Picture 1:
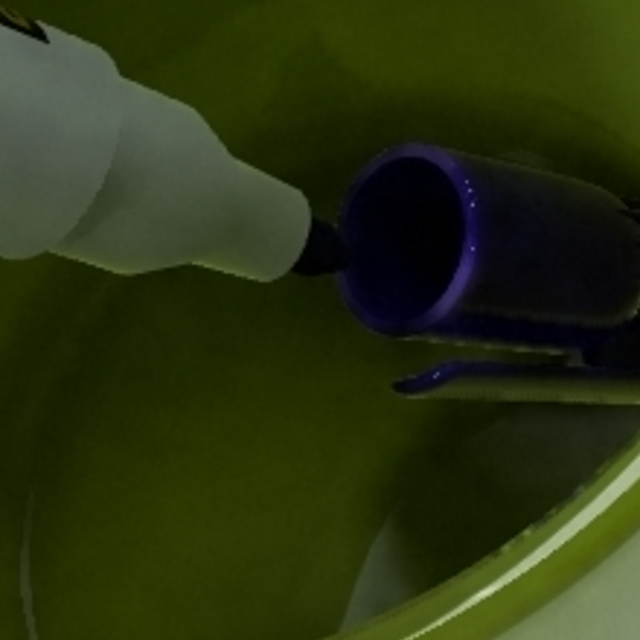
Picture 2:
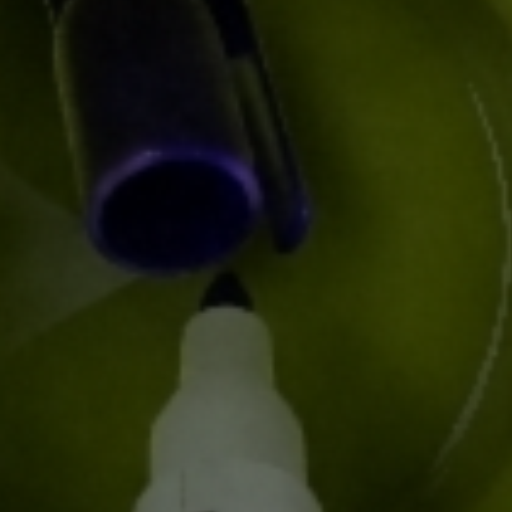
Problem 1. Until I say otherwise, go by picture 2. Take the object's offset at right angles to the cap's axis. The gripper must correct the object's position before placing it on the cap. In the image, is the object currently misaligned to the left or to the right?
To the right

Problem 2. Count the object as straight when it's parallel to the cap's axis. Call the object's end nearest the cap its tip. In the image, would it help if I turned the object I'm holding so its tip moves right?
No

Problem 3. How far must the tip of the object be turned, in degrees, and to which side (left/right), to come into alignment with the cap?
9 degrees, left

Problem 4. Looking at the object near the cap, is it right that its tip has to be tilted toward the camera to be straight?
Yes
